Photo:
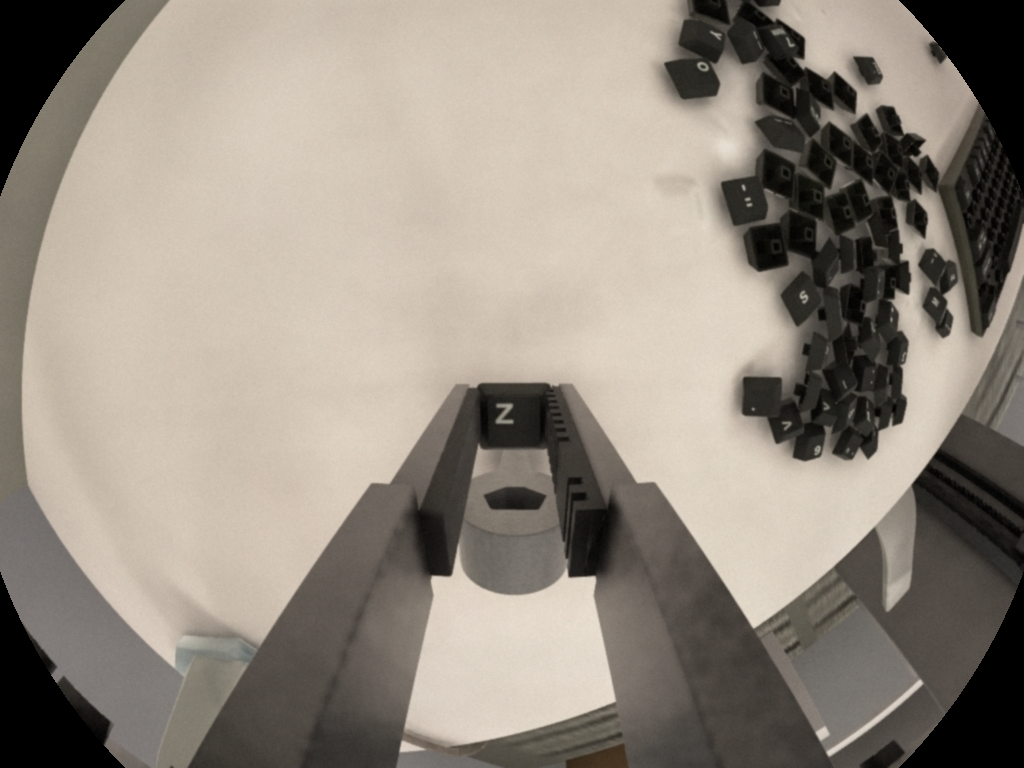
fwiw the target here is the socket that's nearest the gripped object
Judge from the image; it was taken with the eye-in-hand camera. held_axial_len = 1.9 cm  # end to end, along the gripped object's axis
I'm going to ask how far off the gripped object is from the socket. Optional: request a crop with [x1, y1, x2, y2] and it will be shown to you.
[420, 350, 640, 570]
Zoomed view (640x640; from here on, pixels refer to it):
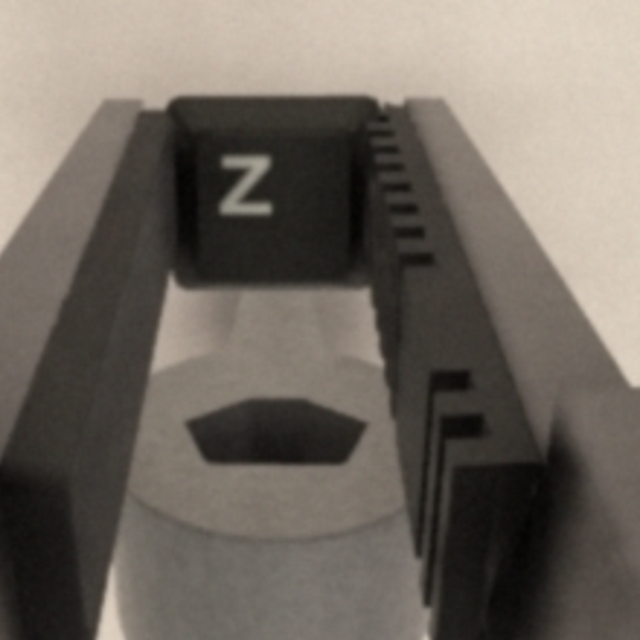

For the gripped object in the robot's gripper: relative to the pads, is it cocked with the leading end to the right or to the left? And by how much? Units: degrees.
0 deg

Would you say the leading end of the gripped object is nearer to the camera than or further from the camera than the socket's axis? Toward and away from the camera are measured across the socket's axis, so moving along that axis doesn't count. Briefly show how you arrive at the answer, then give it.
Leading end at (274,297), socket at (276,430)
Gap along the axis ≈ 18.9 mm
Pushed straight in, it lands at (272,467)
Its miss has a component of 37.5 px nearer to the camera
Scale that way ≈ 5.64 px/mm
Offset = 37.5 / 5.64 = 6.6 mm
Answer: Nearer
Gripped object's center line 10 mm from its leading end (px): (273,194)
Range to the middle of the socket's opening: 11.4 cm
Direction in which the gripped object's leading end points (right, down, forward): [0.01, 0.96, 0.29]
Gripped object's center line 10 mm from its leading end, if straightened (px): (275,194)
